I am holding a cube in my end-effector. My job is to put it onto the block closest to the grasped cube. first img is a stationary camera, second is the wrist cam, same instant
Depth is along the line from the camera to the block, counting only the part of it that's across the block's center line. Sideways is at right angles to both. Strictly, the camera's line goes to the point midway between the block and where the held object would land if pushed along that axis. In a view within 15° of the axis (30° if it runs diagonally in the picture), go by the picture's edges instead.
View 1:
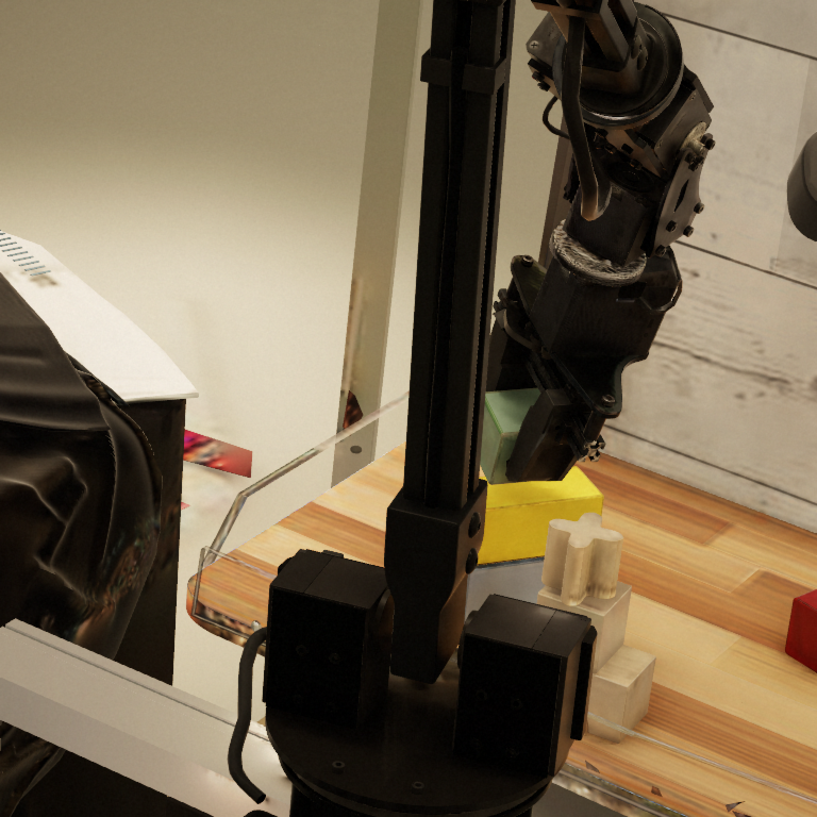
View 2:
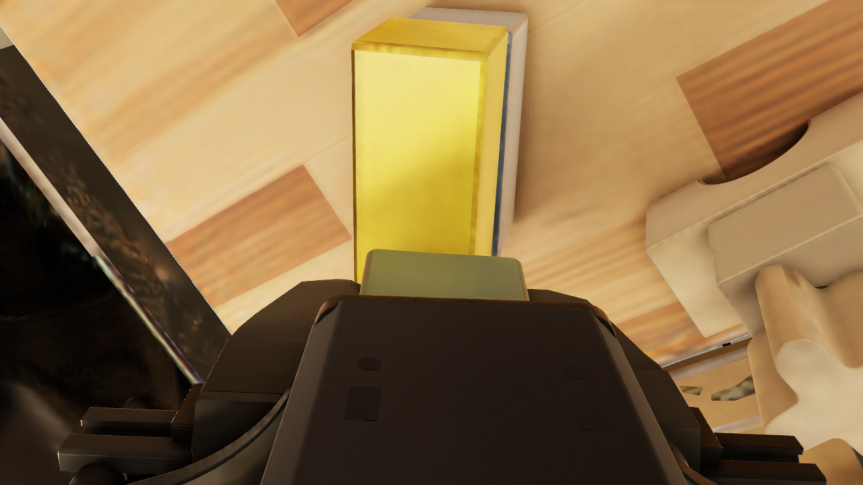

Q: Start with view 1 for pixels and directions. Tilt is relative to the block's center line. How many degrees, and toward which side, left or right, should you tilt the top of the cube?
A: 6 degrees, left
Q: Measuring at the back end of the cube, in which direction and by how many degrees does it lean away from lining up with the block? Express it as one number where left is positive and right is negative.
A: -6°
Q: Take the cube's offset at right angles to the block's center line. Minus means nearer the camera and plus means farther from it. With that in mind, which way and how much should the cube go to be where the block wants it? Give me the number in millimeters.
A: +18 mm
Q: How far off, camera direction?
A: 18 mm too close to the camera.
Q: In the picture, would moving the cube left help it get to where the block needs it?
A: No
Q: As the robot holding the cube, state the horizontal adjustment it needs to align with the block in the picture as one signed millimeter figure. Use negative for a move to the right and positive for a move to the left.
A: -10 mm
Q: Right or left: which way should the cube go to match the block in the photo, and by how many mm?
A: Right, 10 mm
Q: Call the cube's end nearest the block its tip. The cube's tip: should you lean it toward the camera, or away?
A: toward
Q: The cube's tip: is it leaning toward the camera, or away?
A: away
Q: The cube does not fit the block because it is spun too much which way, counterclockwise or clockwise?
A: clockwise
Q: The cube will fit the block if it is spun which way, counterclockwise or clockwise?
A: counterclockwise
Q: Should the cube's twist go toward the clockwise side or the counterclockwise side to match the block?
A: counterclockwise
